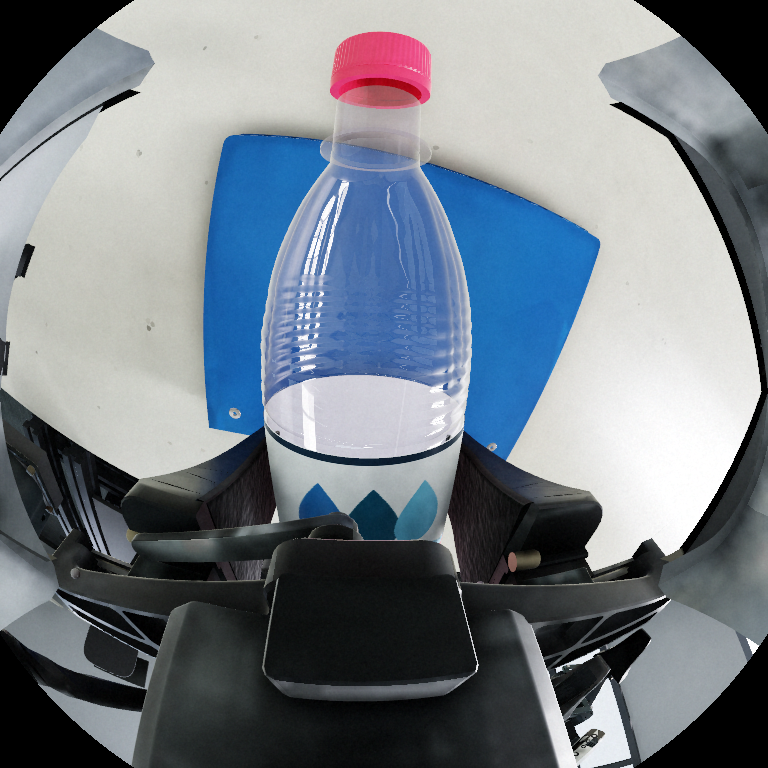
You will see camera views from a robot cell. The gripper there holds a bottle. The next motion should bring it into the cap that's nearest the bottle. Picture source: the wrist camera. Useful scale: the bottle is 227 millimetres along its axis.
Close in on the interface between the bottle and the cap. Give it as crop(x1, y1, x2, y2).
crop(90, 0, 530, 440)
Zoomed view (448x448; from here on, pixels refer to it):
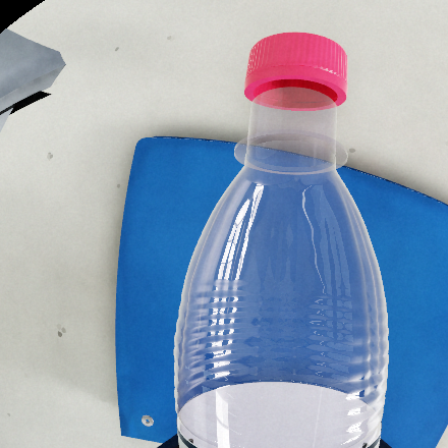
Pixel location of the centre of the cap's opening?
[295, 95]
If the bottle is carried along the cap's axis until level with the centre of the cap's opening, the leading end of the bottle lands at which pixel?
[295, 89]
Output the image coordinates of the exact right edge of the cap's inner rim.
[337, 99]
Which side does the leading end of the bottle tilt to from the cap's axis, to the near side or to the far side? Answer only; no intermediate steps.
Far side
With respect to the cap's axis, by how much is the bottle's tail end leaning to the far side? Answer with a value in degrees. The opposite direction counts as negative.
-10.7
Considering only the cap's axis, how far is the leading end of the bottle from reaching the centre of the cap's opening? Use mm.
7.0 mm
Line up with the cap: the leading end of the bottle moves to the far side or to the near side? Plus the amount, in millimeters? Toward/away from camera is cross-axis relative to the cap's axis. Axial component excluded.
Far side, 4.8 mm
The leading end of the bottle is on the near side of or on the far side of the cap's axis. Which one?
Near side
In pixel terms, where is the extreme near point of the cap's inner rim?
[296, 78]
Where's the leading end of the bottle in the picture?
[294, 108]
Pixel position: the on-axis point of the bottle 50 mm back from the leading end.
[284, 263]
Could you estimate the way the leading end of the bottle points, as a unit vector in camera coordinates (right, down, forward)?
[0.05, -0.95, -0.32]
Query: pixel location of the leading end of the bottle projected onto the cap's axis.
[293, 113]
